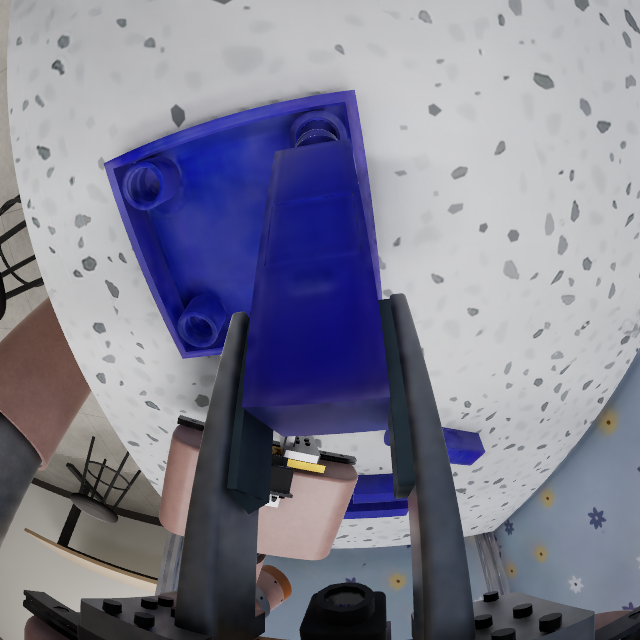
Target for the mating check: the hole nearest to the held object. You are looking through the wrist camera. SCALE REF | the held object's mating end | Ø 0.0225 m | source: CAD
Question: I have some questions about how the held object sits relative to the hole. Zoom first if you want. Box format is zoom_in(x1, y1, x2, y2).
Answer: zoom_in(210, 20, 460, 270)
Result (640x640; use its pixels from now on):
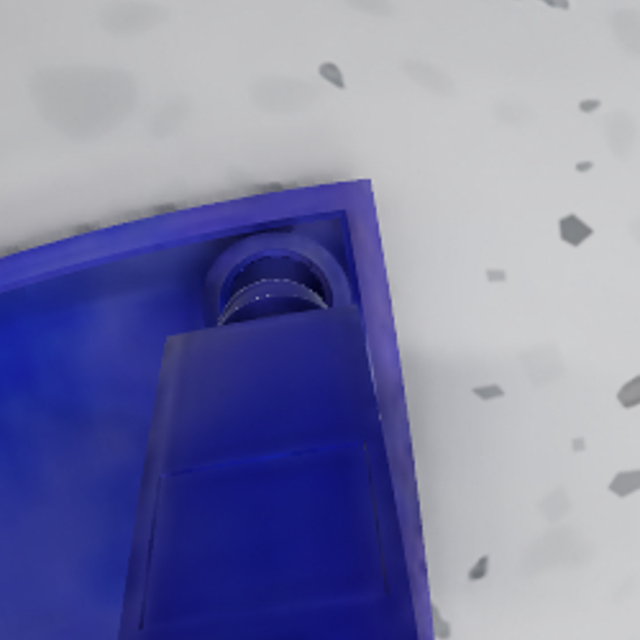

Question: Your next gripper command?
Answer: Tilt the held object's tail end 25° up in the image, pivoting on its leading end. Shift the held object 4 mm up in the image. Then slide it straight in.

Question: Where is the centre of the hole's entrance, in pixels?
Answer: (276, 303)

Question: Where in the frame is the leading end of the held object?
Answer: (275, 325)

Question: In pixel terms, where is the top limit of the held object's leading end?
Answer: (275, 276)

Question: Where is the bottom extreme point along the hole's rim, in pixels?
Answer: (276, 358)

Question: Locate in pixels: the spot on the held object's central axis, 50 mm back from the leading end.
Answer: (280, 486)

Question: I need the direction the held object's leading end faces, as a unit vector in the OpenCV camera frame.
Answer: [-0.02, -0.85, 0.53]

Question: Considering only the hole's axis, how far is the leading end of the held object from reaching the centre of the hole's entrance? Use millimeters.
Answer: Can't tell exactly when looking along the axis: probably 17 to 37 mm. A side view would settle it.

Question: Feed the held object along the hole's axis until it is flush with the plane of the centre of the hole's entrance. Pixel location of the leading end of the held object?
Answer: (278, 319)
